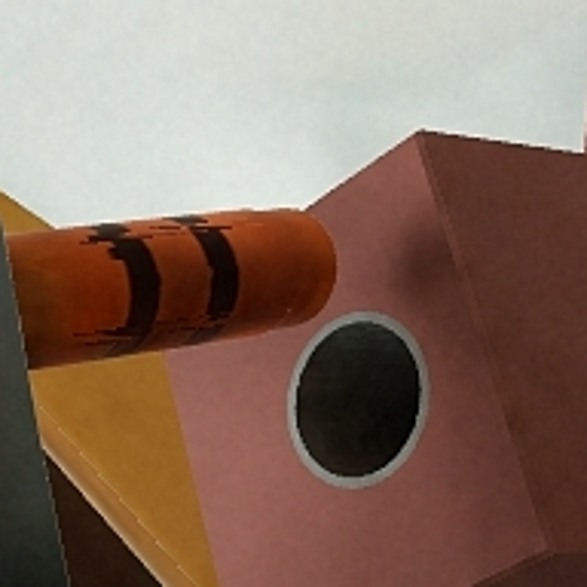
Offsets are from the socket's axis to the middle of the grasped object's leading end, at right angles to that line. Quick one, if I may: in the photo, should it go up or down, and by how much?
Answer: Down, 8.4 mm

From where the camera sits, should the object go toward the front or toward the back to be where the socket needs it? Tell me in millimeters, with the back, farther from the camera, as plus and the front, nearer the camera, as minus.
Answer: +4.8 mm

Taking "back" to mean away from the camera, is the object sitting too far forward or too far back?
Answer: too far forward

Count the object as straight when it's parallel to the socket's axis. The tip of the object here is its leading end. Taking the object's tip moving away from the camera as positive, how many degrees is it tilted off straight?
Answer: 4°

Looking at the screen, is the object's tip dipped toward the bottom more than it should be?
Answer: No

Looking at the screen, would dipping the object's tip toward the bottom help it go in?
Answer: Yes

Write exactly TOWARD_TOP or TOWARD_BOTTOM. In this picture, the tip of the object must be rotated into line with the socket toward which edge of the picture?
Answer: TOWARD_BOTTOM
